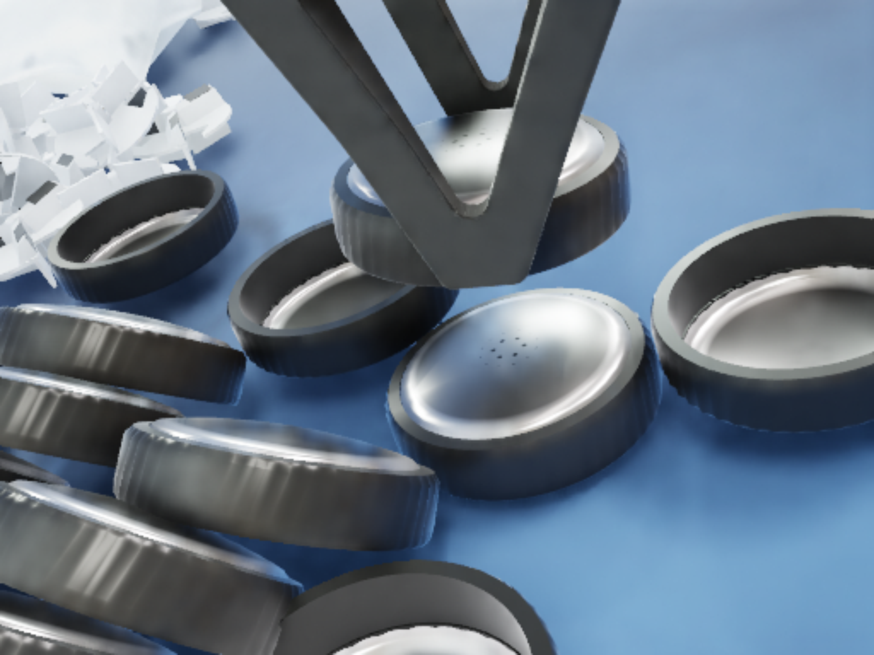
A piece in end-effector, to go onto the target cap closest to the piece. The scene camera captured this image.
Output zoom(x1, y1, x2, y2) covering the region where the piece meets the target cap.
zoom(280, 120, 690, 530)
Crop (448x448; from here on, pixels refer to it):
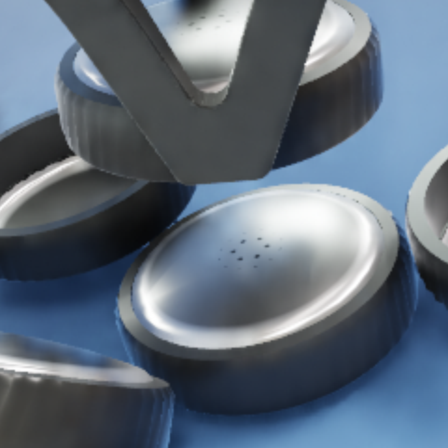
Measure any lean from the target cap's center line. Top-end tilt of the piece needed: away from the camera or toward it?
The top end needs tilting 2° toward the camera.
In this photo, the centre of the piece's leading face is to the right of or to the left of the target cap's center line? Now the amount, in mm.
Right, 3.2 mm
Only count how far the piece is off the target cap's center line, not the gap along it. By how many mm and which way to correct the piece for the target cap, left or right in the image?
3.2 mm left
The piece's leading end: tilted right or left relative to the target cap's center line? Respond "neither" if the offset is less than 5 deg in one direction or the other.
Left
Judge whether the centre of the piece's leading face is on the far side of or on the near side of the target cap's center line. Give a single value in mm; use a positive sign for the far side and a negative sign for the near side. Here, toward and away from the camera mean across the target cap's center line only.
+4.0
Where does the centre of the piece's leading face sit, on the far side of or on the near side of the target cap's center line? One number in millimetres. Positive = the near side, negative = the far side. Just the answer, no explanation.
-4.0
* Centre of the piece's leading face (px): (222, 108)
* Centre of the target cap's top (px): (249, 249)
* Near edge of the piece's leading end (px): (247, 178)
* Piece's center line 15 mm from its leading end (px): (211, 29)
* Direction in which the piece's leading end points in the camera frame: [0.15, 0.86, 0.48]
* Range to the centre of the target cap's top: 23.9 cm
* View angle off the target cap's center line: 57 deg
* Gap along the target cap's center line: 27.7 mm
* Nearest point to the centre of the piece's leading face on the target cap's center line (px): (208, 123)
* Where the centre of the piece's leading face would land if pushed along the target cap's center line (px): (262, 232)
